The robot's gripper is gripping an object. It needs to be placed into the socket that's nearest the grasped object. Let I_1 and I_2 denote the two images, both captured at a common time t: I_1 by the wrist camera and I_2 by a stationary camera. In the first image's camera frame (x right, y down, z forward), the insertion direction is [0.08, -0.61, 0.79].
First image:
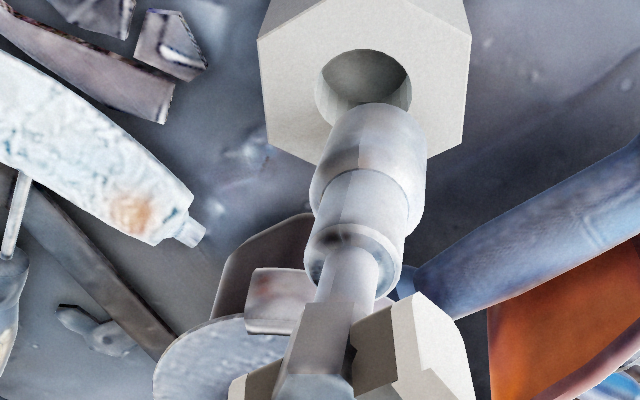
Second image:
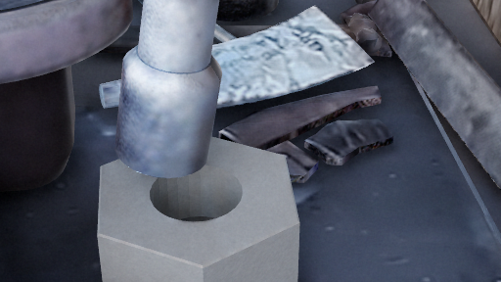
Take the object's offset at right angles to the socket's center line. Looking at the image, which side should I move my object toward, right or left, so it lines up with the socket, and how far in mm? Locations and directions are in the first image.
Left, 5.3 mm

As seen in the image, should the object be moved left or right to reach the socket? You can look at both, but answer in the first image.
Left

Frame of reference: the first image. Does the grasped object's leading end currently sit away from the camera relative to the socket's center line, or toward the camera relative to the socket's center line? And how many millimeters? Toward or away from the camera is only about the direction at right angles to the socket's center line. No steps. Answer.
Away, 10.1 mm

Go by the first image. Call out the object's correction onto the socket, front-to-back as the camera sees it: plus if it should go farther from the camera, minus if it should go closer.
-10.1 mm

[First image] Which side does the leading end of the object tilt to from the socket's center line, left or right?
Right

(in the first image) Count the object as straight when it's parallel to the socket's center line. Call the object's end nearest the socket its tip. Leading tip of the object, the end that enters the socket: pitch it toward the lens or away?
Toward the lens

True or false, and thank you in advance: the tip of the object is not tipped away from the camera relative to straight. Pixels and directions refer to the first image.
False
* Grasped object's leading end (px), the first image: (377, 148)
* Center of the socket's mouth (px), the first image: (363, 94)
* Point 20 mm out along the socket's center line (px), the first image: (361, 124)
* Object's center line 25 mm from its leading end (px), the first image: (369, 185)
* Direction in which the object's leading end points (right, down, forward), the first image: [0.17, -0.50, 0.85]
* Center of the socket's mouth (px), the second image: (196, 192)
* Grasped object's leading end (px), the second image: (161, 151)
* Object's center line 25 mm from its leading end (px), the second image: (169, 90)
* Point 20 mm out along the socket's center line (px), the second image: (194, 146)
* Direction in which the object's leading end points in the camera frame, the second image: [-0.16, 0.83, 0.54]
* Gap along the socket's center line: 17.8 mm
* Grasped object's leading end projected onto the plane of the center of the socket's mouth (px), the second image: (164, 192)
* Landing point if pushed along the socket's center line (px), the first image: (377, 120)

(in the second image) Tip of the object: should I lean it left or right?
Right.

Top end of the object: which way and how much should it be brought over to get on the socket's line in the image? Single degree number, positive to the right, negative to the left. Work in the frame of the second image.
-9°
